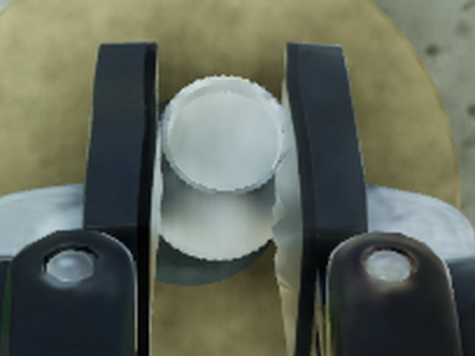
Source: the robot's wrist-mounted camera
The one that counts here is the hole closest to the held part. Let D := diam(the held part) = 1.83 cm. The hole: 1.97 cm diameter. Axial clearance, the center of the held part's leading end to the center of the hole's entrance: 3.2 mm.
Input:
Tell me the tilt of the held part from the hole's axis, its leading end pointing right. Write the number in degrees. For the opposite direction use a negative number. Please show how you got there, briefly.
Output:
Leading end at x=217, y=192
10 mm back along its center line: x=220, y=164
If it were straight, that would be at x=216, y=182
The difference has a component of 3.6 px right
At about 8.36 px/mm, that's 3.6 / 8.36 = 0.4 mm
Its back end leans asin(0.4 / 10) = 2° that way, so its leading end points left
Answer: -2

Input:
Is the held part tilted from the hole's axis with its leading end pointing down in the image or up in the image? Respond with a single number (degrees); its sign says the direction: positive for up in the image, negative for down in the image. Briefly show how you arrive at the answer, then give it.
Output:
Leading end at x=217, y=192
10 mm back along its center line: x=220, y=164
If it were straight, that would be at x=216, y=182
The difference has a component of 17.9 px up in the image
At about 8.32 px/mm, that's 17.9 / 8.32 = 2.2 mm
Its back end leans asin(2.2 / 10) = 13° that way, so its leading end points down in the image
Answer: -13

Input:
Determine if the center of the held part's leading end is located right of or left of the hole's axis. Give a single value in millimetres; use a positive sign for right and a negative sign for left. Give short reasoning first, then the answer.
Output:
Leading end at x=217, y=192, hole at x=191, y=190
Gap along the axis ≈ 3.2 mm
Pushed straight in, it lands at x=217, y=195
Its miss has a component of 25.8 px right
Scale that way ≈ 7.84 px/mm
Offset = 25.8 / 7.84 = 3.3 mm
Answer: +3.3
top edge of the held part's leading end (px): x=217, y=124
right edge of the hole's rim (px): x=269, y=191
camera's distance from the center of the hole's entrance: 20.2 cm
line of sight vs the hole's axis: 7°
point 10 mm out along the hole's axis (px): x=190, y=180
